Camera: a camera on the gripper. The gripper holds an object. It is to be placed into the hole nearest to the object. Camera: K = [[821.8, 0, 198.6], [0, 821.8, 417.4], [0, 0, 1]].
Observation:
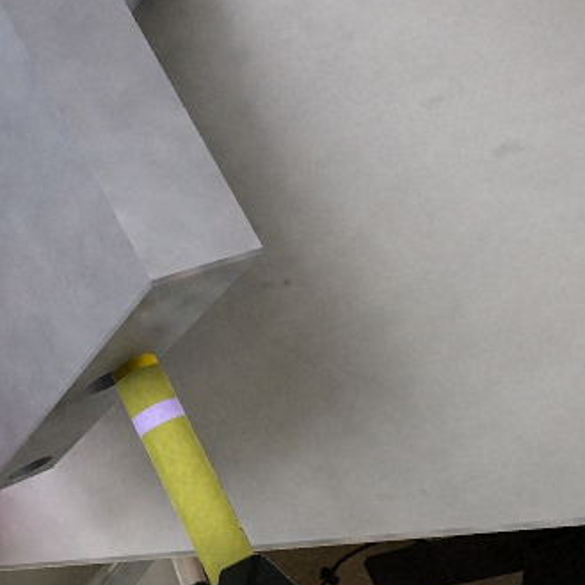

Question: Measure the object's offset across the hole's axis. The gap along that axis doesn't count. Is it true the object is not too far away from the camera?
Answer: Yes
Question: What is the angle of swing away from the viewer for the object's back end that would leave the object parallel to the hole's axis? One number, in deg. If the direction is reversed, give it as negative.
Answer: 2
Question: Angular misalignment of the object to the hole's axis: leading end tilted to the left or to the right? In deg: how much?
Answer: Right, 2°
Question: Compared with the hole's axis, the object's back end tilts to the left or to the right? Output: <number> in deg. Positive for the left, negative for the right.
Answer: 2
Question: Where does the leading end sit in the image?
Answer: [132, 364]
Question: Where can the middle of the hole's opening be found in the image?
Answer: [110, 379]
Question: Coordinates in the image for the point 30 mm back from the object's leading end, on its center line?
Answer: [217, 537]
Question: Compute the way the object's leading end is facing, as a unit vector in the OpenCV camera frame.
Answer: [-0.44, -0.88, 0.15]
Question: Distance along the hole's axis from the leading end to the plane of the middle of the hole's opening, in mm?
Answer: 0.5 mm
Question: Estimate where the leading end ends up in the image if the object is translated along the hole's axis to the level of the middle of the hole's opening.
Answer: [131, 361]
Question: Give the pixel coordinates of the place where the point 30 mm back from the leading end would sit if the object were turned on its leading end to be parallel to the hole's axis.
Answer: [222, 534]
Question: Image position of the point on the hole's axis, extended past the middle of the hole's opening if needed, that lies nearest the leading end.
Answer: [111, 382]
